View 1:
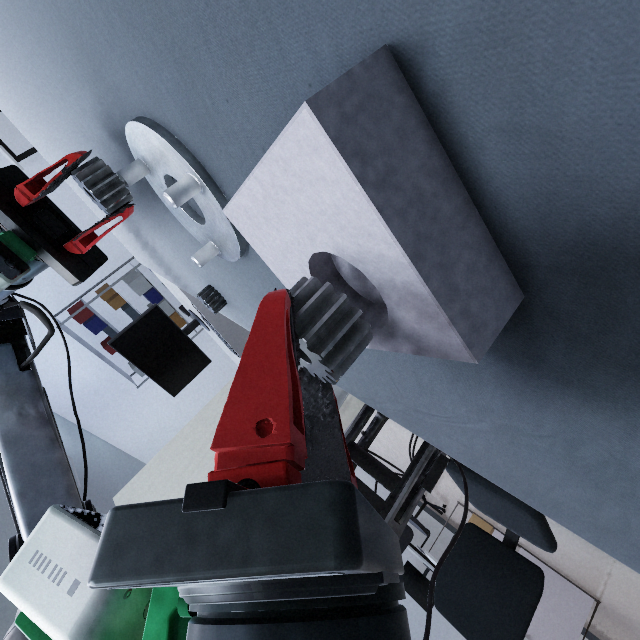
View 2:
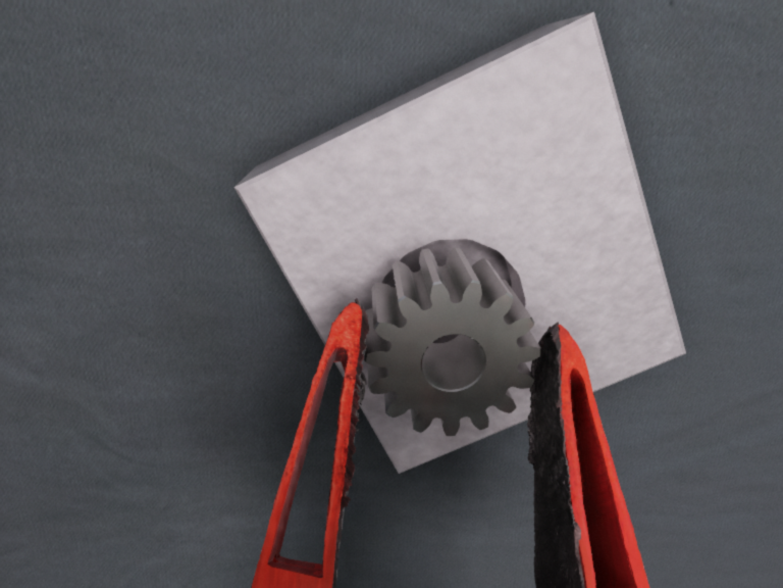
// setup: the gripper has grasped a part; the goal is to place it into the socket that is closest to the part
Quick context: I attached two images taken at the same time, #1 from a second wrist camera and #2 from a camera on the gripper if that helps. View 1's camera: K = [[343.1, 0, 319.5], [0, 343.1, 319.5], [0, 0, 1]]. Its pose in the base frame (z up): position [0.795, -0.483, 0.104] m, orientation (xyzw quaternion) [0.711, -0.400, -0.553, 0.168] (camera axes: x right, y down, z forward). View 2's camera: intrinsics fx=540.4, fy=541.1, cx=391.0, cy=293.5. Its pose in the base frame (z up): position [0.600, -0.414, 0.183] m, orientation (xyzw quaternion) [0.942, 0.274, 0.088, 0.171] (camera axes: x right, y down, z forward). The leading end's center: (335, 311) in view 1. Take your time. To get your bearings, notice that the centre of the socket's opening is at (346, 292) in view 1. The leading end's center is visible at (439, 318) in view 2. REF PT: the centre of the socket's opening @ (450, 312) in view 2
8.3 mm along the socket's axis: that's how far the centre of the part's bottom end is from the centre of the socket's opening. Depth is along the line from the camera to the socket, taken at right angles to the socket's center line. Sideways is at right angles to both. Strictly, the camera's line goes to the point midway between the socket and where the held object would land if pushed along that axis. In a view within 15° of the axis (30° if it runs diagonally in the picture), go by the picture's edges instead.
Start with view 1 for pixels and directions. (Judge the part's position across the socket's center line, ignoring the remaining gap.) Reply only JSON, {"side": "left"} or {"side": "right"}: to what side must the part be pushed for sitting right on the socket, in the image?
{"side": "left"}

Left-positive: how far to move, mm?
2.1 mm

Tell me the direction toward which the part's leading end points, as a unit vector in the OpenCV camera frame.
[0.64, -0.70, 0.32]

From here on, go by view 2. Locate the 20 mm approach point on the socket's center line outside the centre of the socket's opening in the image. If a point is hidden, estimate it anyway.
(463, 342)

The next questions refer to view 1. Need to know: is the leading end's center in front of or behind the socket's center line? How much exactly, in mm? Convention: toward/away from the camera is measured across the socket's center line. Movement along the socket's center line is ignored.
4.6 mm behind

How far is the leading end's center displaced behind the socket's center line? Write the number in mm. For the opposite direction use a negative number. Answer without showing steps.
4.6

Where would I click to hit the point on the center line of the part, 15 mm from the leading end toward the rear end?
(313, 334)

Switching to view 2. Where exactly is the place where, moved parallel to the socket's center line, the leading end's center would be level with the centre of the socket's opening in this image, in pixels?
(434, 307)

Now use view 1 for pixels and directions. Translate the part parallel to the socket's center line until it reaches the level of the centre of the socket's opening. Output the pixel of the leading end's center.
(346, 299)

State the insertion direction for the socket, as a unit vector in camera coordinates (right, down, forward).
[0.65, -0.68, 0.33]

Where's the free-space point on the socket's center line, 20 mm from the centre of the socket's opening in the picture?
(317, 323)

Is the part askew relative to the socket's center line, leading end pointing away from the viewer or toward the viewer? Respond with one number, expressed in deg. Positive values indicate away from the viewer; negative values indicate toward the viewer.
-1

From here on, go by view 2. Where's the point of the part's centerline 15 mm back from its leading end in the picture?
(447, 343)

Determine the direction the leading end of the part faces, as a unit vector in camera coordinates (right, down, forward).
[-0.05, -0.38, 0.92]
